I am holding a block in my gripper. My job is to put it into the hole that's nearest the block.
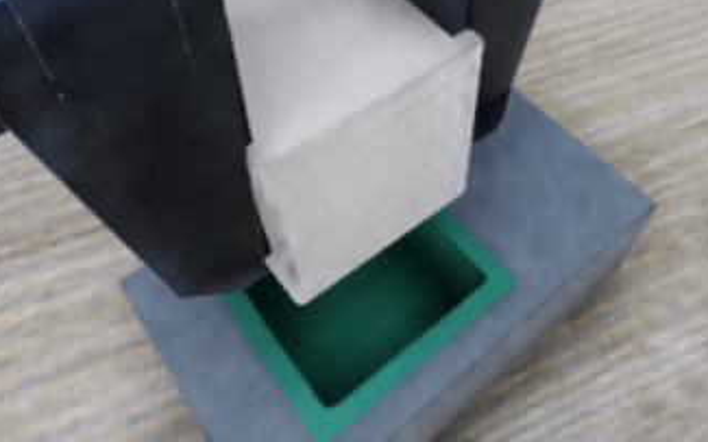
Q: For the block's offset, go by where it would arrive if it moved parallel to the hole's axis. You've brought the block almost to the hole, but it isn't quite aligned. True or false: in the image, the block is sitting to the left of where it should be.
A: True
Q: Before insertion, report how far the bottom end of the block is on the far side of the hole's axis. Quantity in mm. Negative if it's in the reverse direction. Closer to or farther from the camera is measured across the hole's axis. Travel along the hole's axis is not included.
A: 7
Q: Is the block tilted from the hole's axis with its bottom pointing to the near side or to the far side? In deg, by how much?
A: near side, 4°
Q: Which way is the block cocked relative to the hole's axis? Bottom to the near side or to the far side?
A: near side
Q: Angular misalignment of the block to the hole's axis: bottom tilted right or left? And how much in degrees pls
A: 0°
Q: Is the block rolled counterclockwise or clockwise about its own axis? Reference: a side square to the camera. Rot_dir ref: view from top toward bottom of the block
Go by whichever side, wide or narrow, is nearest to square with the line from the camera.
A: counterclockwise
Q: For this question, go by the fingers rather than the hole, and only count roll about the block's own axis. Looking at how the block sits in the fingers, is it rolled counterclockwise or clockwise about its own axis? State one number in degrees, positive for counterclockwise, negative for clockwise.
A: -1
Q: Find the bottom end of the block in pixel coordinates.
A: (327, 179)
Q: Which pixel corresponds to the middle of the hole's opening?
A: (351, 267)
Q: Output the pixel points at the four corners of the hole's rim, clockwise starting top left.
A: (218, 255), (370, 154), (489, 279), (327, 413)
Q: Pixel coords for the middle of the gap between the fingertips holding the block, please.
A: (327, 157)
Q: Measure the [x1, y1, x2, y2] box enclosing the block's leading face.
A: [192, 81, 467, 311]
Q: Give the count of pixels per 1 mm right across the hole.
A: 6.3
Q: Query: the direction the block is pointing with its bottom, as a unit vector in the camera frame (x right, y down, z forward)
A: [0.02, 0.69, 0.73]
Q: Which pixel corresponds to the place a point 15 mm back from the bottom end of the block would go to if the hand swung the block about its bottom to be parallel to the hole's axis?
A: (319, 118)
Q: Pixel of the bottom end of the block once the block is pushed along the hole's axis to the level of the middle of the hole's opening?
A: (333, 227)
